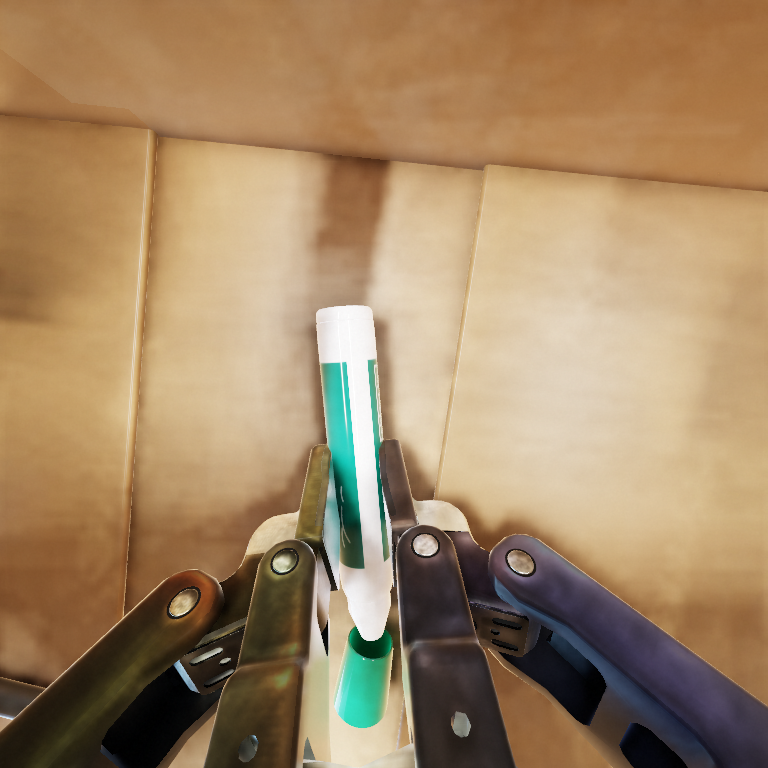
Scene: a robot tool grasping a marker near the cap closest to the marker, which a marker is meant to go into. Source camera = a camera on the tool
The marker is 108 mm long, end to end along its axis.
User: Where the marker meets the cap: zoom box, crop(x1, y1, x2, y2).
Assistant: crop(270, 500, 490, 720)
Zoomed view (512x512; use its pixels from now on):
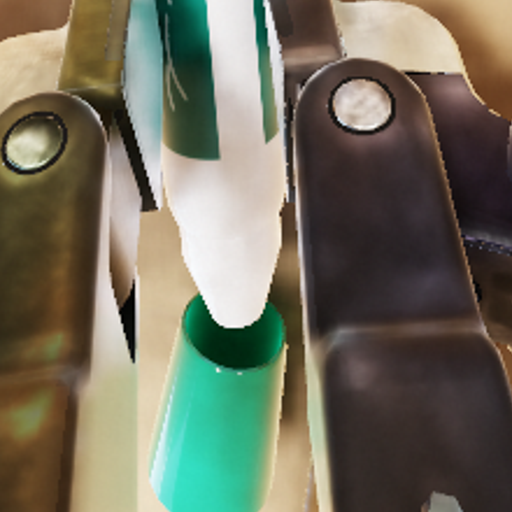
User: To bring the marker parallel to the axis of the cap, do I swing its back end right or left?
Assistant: right
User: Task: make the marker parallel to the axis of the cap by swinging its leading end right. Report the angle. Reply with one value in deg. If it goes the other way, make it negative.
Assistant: -14
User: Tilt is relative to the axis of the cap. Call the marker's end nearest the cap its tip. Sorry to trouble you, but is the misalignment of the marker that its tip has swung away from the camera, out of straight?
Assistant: Yes
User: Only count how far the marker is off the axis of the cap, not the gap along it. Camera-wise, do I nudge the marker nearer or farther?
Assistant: farther
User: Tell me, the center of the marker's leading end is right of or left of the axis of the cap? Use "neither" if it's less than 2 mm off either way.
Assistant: neither
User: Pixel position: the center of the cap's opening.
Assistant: (234, 326)
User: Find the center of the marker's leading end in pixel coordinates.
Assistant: (237, 305)
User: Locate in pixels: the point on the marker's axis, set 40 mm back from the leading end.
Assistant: (214, 44)
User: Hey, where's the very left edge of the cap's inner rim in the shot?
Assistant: (186, 314)
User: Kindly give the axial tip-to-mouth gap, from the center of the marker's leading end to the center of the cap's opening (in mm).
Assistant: 4.8 mm
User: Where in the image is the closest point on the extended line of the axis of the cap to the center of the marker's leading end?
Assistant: (239, 296)
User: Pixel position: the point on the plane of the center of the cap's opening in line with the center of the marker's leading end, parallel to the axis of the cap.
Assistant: (232, 335)
